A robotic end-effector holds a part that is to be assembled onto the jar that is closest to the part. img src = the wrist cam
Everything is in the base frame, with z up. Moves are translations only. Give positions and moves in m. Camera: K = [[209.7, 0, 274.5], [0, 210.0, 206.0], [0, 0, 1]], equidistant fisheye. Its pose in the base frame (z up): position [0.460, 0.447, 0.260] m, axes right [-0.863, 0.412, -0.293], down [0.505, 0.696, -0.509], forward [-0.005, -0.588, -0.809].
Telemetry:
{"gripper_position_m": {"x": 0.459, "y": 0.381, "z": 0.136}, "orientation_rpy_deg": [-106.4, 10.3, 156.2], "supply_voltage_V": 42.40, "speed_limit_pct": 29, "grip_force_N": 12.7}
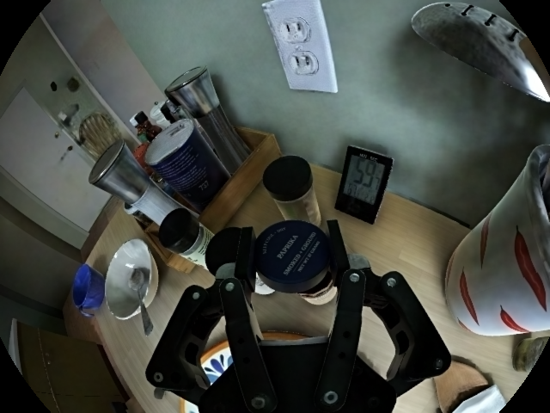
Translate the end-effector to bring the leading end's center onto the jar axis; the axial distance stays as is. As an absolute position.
{"x": 0.452, "y": 0.383, "z": 0.136}
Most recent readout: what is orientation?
[-106.4, 10.3, 156.2]
